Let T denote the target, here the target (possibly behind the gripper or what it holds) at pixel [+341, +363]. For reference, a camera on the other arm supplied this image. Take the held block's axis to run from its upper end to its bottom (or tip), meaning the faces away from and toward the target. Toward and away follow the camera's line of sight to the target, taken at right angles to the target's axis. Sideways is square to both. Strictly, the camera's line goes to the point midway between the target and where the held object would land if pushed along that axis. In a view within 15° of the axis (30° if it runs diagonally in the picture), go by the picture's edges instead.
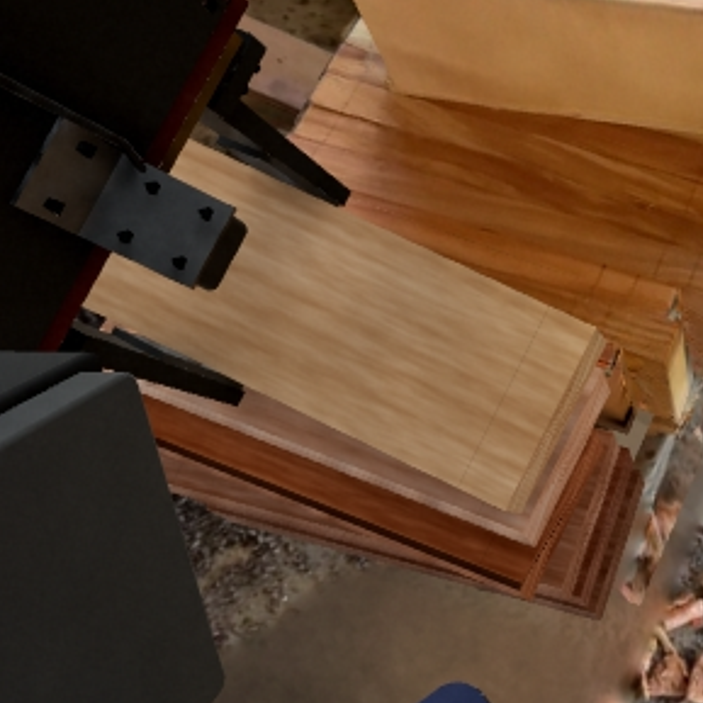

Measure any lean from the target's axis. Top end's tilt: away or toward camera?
toward
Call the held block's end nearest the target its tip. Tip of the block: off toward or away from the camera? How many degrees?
Away, 8.0°
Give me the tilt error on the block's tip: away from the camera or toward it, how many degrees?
Away from the camera, 8.0°
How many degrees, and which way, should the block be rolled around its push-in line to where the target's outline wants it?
4.3° counterclockwise.
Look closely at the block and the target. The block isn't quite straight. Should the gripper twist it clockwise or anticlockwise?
anticlockwise
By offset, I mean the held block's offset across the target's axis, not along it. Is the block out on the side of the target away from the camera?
Yes
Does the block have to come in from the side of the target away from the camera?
Yes
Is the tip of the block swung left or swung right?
It's swung right.
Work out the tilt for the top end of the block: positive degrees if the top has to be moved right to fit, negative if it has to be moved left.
+11.1°
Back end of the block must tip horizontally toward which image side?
Right
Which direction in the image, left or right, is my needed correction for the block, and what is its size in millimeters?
Left, 11.0 mm
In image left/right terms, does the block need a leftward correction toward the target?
Yes
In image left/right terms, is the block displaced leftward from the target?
No
